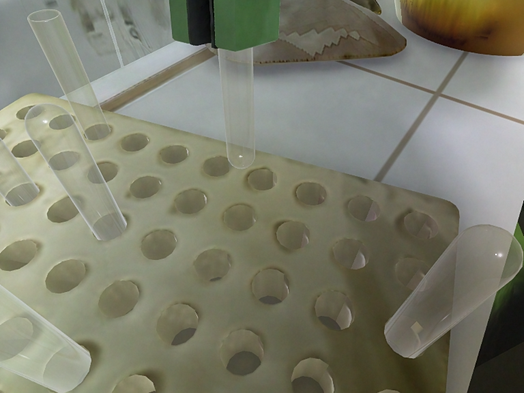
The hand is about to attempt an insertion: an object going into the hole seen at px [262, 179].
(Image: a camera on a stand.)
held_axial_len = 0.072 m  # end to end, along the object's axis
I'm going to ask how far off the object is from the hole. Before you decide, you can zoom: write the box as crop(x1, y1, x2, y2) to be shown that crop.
crop(150, 80, 330, 260)
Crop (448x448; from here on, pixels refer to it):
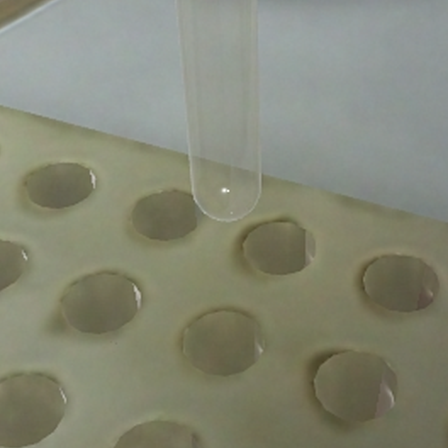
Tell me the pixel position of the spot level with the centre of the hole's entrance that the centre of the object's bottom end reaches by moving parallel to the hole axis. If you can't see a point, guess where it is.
(228, 228)
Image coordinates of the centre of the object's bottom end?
(228, 214)
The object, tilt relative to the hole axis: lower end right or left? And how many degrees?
0°
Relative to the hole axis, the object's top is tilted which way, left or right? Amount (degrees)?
0°
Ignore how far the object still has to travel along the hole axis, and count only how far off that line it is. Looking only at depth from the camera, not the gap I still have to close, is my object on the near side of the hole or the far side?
It's on the far side.
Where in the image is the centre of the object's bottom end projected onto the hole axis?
(279, 233)
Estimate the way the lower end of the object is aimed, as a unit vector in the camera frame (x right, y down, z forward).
[0.01, 0.75, 0.66]
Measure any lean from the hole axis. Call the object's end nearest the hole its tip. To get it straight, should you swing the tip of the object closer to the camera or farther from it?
farther
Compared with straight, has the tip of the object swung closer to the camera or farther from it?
closer
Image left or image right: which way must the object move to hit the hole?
Image right
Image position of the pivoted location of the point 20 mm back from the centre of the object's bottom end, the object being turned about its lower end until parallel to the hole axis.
(222, 117)
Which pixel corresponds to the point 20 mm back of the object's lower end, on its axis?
(222, 107)
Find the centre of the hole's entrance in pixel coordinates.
(279, 247)
